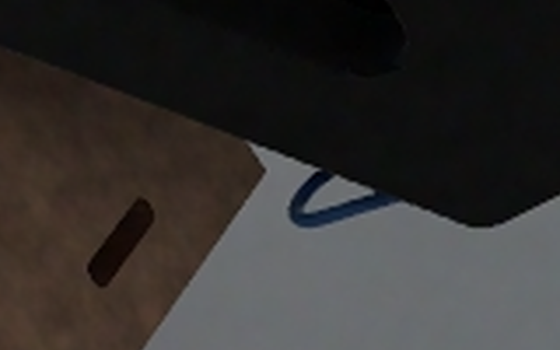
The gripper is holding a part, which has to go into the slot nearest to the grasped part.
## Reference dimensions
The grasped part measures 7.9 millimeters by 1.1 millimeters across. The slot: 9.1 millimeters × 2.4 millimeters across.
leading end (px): [293, 202]
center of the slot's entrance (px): [121, 242]
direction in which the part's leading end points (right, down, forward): [-0.73, 0.21, 0.65]
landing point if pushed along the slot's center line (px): [127, 240]
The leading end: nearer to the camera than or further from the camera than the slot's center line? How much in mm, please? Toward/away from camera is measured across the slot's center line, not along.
0.6 mm further
